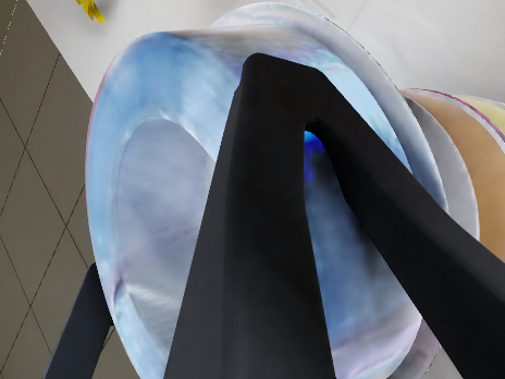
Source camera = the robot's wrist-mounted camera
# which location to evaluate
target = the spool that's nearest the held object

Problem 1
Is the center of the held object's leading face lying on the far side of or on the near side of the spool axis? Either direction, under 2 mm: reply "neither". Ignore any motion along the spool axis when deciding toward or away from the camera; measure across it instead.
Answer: neither
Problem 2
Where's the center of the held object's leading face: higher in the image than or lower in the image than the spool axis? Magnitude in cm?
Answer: higher, 0.38 cm
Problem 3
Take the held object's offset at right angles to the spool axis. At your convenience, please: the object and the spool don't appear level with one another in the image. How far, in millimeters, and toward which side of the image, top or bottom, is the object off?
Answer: Toward the top, 3.8 mm
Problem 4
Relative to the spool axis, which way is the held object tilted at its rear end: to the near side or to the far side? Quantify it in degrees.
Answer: far side, 6 degrees
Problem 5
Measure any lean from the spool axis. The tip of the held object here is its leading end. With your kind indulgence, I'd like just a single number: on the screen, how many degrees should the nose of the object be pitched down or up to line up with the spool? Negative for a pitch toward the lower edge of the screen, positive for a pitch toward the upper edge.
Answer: -8°
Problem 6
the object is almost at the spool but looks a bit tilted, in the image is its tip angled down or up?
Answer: its tip is angled up.
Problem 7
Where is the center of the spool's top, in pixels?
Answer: x=340, y=222
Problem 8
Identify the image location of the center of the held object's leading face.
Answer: x=278, y=212
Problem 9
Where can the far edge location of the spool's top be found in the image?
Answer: x=242, y=231
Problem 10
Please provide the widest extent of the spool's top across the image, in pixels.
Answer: 287 px
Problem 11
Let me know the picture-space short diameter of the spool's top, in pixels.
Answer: 232 px
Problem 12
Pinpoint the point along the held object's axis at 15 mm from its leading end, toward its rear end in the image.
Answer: x=225, y=227
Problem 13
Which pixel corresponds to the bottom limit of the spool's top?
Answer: x=358, y=366
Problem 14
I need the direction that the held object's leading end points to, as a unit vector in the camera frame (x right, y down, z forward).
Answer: [0.78, -0.17, 0.60]
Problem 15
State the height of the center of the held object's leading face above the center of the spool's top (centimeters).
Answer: 2.18 cm
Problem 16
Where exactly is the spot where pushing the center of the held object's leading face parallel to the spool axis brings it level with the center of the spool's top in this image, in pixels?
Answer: x=338, y=206
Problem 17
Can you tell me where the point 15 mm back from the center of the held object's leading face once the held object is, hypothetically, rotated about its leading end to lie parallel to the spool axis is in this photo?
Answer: x=228, y=217
